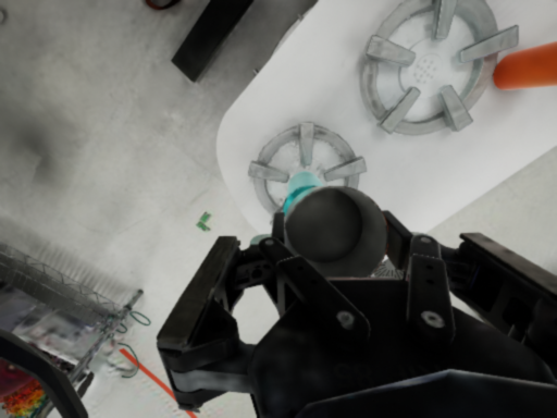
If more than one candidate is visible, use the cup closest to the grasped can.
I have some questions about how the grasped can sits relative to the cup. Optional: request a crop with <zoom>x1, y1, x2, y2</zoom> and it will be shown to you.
<zoom>230, 160, 380, 310</zoom>
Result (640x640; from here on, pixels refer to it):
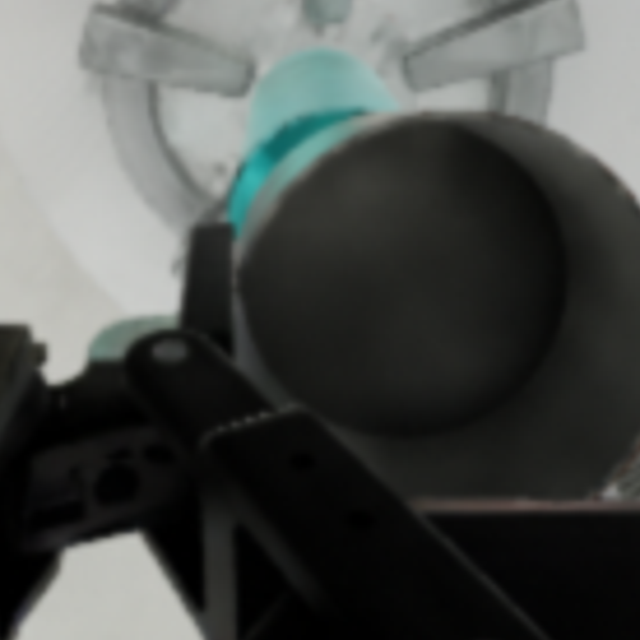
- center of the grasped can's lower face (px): (396, 273)
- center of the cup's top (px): (341, 219)
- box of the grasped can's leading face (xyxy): [235, 111, 560, 431]
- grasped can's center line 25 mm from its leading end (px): (417, 296)
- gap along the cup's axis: 0.013 m
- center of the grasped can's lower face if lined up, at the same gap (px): (346, 245)
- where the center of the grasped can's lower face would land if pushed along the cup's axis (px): (388, 245)
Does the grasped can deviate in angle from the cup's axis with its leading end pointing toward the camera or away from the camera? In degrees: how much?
18 deg away
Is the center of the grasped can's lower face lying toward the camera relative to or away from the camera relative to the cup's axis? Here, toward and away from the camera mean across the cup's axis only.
away
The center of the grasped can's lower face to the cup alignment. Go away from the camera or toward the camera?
toward
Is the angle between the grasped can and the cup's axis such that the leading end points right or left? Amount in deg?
5 deg left
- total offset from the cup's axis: 0.012 m
